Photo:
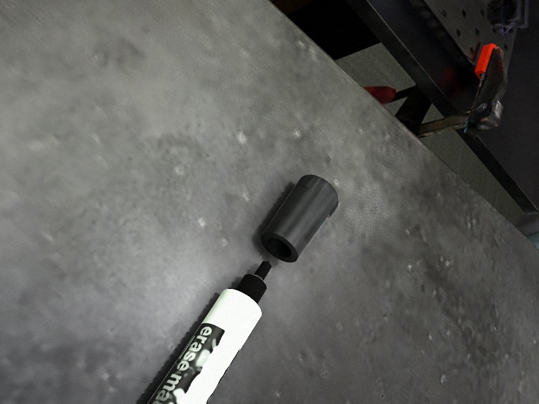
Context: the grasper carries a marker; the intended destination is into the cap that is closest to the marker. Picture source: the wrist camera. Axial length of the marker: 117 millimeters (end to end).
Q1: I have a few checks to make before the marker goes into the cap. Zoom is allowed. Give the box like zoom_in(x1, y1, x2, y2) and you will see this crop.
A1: zoom_in(200, 210, 330, 340)
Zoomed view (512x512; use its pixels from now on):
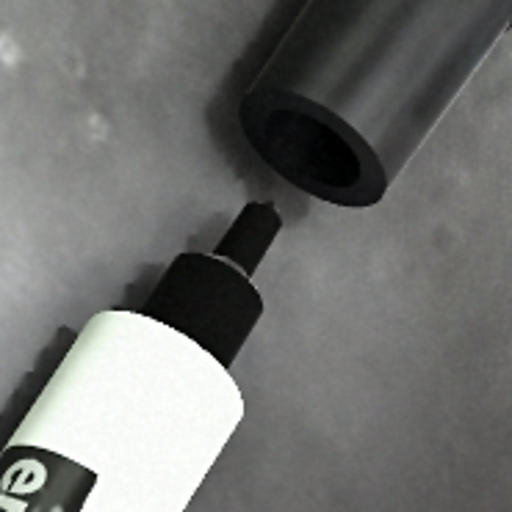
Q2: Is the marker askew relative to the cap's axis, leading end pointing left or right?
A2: left
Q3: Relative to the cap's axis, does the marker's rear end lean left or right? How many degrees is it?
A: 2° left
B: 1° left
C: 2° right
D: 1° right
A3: C
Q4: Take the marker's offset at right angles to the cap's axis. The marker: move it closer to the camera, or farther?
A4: Closer
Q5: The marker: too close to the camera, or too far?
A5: Too far
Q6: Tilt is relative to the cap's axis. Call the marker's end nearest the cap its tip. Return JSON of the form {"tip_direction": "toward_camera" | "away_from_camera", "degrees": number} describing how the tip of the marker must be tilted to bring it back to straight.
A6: {"tip_direction": "toward_camera", "degrees": 4}
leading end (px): (273, 200)
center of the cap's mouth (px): (311, 148)
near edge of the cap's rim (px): (327, 126)
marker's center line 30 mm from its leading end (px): (112, 450)
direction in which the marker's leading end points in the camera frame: [0.47, -0.67, 0.58]
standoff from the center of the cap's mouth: 5.0 mm
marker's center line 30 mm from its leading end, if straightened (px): (97, 449)
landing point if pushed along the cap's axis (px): (300, 162)
